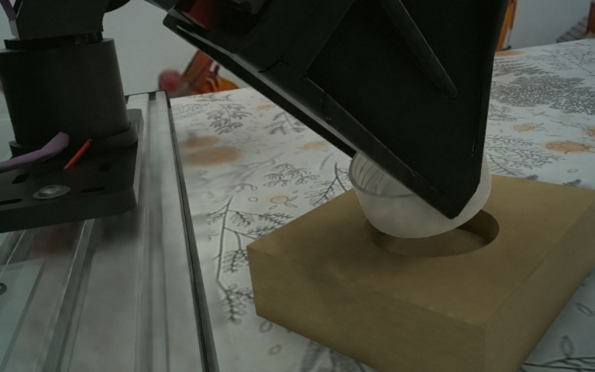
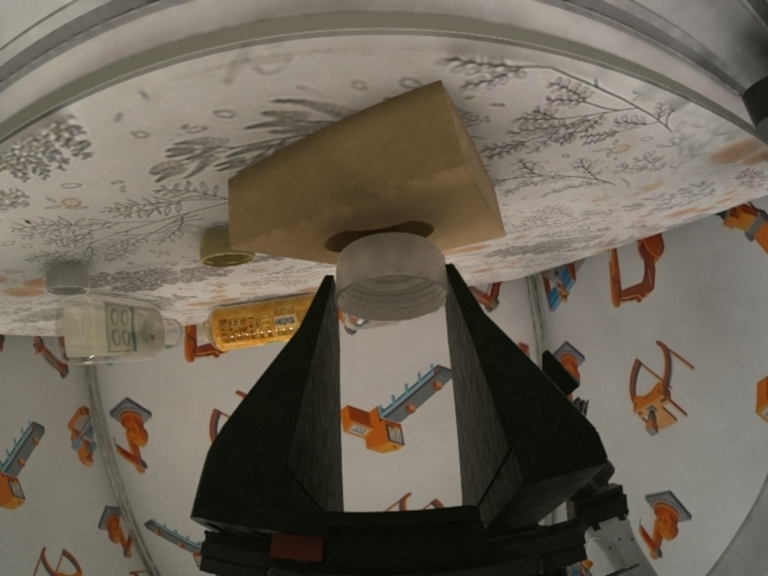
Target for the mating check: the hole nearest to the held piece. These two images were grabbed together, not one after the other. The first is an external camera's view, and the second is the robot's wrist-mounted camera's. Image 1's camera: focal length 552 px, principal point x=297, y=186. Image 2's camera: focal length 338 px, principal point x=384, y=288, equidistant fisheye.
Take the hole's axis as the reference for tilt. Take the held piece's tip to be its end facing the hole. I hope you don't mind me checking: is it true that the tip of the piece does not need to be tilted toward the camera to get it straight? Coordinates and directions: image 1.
No
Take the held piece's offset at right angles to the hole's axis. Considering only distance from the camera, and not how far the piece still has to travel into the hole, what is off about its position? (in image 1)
It is too far from the camera
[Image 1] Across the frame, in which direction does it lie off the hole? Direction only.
left
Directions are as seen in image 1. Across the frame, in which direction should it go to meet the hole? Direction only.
right
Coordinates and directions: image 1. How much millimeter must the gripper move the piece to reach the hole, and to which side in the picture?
1 mm to the right
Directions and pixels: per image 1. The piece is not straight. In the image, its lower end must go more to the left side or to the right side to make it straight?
left
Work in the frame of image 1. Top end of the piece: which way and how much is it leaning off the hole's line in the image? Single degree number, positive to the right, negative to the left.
-13°
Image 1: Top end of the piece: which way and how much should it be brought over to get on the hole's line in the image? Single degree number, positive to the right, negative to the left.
13°
